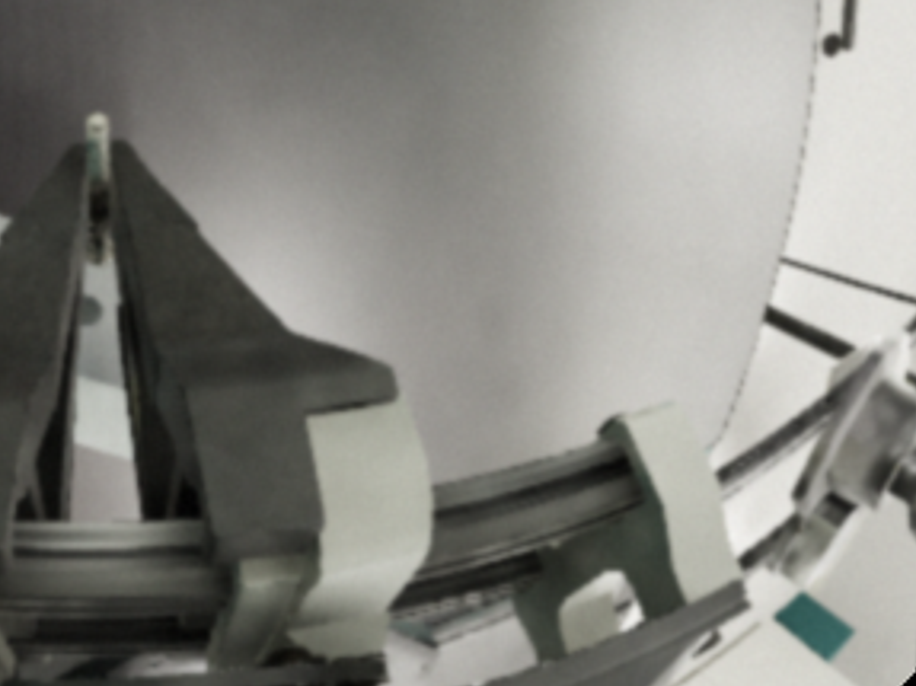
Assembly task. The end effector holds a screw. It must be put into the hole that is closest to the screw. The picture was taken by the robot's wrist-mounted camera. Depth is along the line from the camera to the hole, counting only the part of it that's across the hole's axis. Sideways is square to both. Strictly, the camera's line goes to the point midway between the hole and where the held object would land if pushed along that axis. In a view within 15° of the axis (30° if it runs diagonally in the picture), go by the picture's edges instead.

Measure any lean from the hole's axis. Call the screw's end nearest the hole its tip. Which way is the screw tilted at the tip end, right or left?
Right

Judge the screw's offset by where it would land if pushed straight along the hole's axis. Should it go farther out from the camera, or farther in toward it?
Farther in toward the camera, 3.9 mm.

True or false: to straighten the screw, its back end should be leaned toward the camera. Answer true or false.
false

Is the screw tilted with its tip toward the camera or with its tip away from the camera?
It's tilted 7° with its tip away from the camera.

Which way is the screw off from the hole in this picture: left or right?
left
